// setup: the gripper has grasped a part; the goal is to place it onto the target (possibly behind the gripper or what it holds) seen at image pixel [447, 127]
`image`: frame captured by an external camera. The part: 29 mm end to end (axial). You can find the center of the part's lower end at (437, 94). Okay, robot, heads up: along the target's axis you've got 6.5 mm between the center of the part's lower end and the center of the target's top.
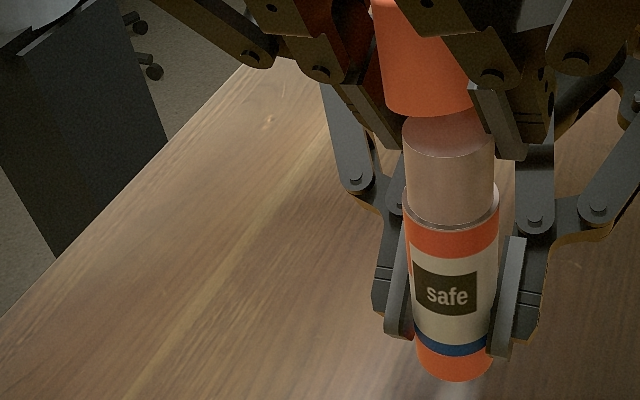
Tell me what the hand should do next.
Swing the part's back end 4° right and 11° to the near side, pivoting on its lower end. Shift the part 2.4 mm right and 6.2 mm to the near side. Then slide it straight on.
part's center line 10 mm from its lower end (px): (432, 57)
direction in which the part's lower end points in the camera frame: [0.19, 0.84, 0.50]
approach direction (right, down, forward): [0.15, 0.73, 0.66]
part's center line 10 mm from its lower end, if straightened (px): (435, 60)
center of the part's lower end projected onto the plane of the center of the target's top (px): (437, 114)
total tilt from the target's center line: 12°
